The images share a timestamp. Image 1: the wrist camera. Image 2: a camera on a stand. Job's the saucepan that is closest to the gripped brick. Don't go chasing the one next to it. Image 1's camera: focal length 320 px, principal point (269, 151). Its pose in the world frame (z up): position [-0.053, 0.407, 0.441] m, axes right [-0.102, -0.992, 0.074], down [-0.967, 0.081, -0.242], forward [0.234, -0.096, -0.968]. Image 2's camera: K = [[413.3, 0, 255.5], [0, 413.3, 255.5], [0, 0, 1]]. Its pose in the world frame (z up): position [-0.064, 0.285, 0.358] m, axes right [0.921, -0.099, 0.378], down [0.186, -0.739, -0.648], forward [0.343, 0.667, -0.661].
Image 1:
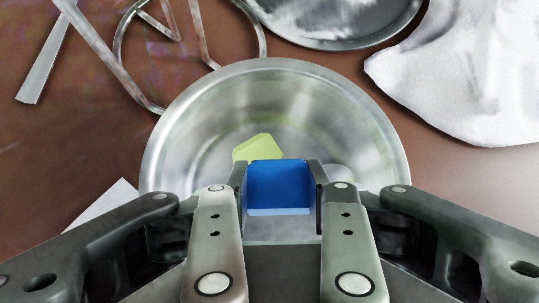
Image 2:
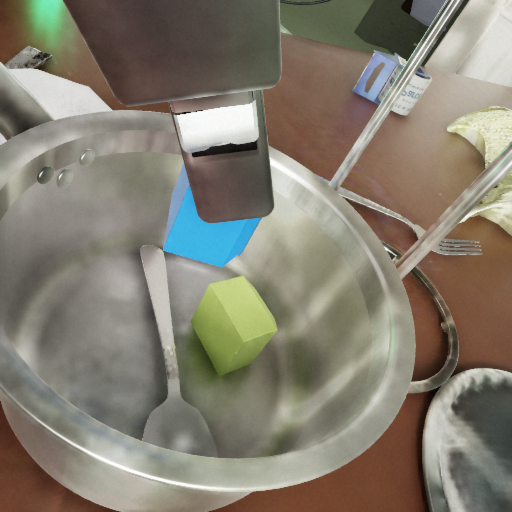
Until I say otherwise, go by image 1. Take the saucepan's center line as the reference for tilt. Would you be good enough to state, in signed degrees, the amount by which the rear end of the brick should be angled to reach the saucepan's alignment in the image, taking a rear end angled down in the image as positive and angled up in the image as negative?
+2°
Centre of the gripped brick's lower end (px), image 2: (198, 229)
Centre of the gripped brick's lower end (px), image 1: (278, 195)
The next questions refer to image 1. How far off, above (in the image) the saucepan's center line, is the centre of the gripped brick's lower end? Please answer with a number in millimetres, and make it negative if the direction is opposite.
-8.5
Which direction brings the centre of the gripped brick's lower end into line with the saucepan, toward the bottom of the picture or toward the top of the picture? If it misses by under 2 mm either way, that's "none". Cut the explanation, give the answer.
Up
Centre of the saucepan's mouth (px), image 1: (278, 181)
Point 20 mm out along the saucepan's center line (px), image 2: (239, 199)
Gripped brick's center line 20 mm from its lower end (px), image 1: (278, 189)
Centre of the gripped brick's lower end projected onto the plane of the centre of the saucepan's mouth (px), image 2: (196, 234)
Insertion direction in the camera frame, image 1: [-0.07, 0.24, 0.97]
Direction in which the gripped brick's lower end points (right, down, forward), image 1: [0.03, 0.28, 0.96]
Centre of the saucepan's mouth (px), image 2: (219, 241)
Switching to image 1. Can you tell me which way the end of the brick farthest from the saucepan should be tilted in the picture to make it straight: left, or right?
Right
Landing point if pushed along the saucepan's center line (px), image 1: (278, 196)
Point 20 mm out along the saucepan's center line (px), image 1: (282, 175)
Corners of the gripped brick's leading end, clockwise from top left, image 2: (171, 193), (226, 212), (228, 270), (162, 251)
